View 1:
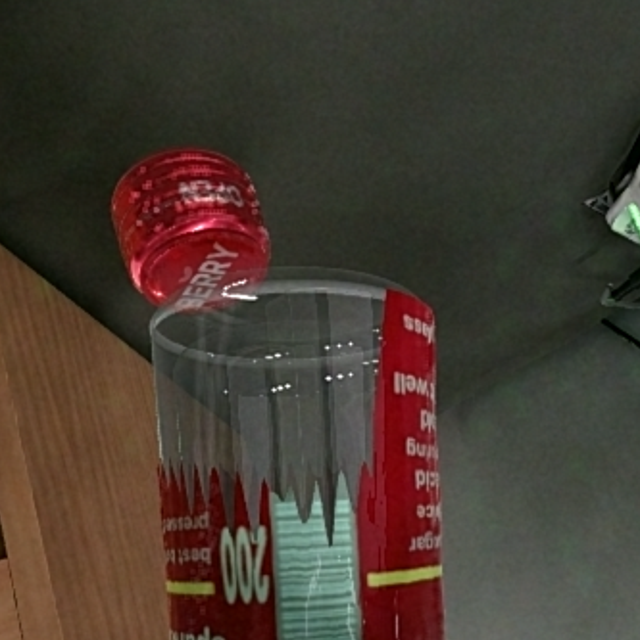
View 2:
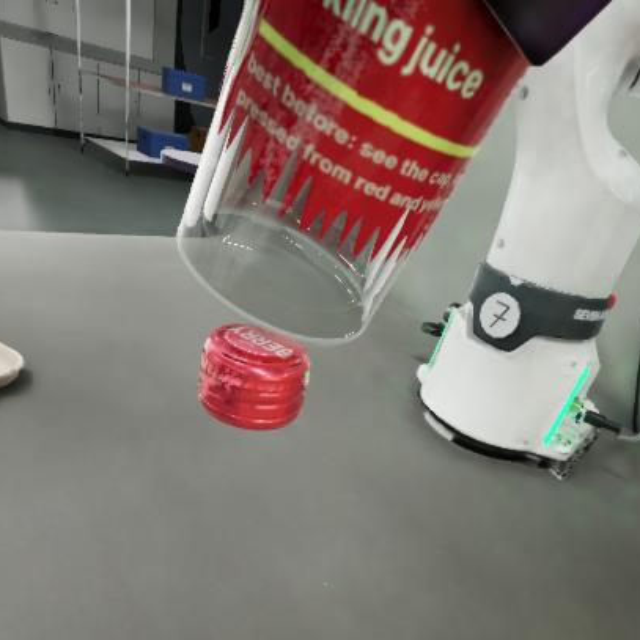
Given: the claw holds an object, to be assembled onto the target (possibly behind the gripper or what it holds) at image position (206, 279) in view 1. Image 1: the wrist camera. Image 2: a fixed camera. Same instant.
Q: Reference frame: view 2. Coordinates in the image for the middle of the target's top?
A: [260, 340]

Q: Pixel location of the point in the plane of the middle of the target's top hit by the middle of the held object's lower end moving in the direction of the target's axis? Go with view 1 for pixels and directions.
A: [278, 264]

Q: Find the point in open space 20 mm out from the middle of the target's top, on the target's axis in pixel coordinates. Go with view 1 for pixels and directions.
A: [233, 370]

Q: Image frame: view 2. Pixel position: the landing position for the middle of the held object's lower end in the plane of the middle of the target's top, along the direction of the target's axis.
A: [267, 321]

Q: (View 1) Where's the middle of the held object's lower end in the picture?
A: [292, 308]

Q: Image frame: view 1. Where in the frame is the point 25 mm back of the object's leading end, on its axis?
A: [299, 437]

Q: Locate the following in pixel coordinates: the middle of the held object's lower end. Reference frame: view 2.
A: [273, 285]

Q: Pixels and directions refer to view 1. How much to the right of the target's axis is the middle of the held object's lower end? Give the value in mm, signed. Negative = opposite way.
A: +14.3

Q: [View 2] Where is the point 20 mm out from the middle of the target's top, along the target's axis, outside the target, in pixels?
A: [272, 261]

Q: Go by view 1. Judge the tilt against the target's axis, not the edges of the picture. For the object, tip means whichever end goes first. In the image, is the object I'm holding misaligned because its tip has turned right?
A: Yes

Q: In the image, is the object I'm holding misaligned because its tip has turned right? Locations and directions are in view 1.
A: Yes

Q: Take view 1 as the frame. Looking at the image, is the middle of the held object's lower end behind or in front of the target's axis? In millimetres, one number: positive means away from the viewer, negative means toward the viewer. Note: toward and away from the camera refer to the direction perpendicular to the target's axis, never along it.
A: +1.7

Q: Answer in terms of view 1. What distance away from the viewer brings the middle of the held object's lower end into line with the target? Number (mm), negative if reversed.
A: -1.7

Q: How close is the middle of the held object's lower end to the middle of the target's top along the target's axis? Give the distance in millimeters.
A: 10.1 mm

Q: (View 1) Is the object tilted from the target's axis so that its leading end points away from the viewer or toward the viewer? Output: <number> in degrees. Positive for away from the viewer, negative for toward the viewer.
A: -13
